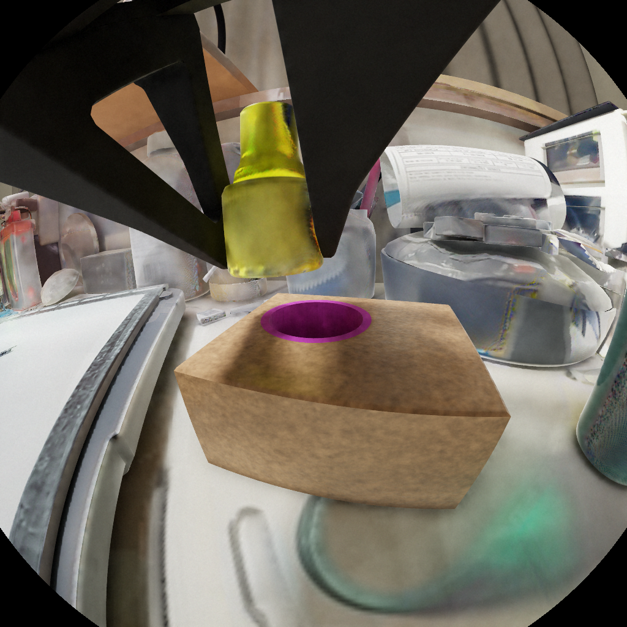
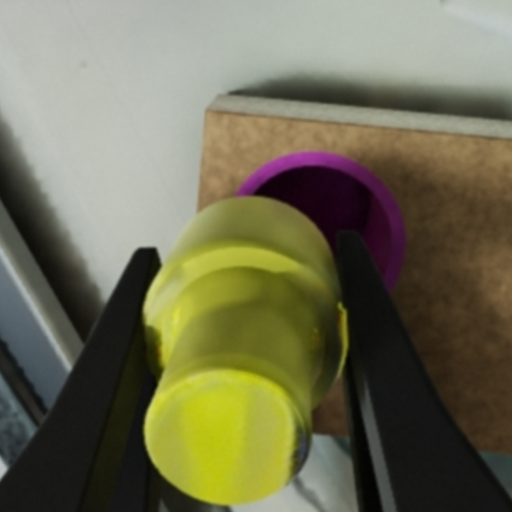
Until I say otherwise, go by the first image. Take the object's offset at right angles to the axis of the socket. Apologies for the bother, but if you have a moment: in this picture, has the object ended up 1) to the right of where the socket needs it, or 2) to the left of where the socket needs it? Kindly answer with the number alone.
2

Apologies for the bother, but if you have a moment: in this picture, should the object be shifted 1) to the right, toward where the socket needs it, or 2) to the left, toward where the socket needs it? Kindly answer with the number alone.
1

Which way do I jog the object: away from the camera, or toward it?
toward

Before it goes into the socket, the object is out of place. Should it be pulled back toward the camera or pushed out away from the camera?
Pulled back
